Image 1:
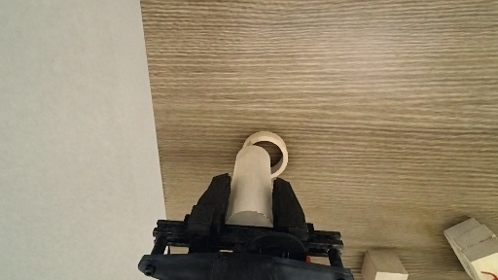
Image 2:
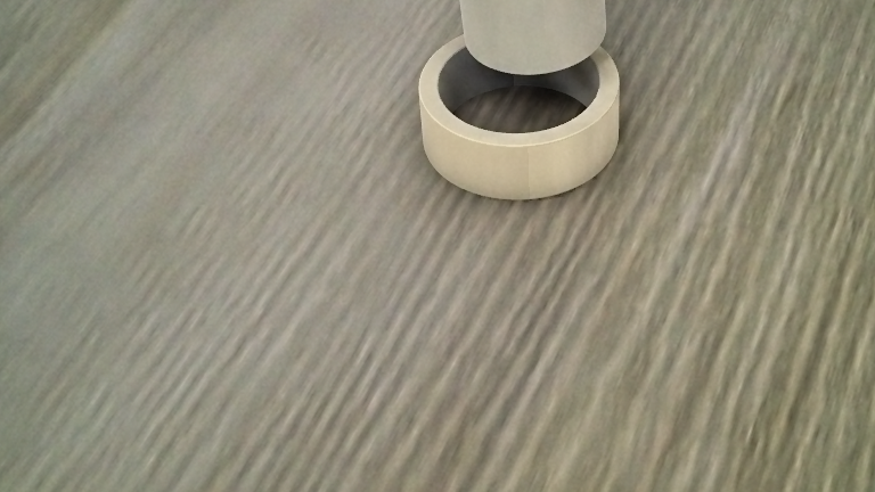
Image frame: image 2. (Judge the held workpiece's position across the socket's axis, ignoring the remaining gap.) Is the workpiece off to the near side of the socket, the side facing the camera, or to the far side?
far

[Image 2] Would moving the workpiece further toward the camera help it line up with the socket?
Yes

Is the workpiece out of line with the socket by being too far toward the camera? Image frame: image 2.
No

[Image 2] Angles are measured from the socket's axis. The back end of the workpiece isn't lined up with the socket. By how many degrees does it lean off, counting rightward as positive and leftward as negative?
-3°

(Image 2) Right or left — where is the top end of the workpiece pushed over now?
It is pushed over to the left.

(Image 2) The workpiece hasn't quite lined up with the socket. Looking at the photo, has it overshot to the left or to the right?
It has overshot to the right.

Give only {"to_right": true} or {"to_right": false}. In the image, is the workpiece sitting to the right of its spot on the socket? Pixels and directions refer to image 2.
{"to_right": true}
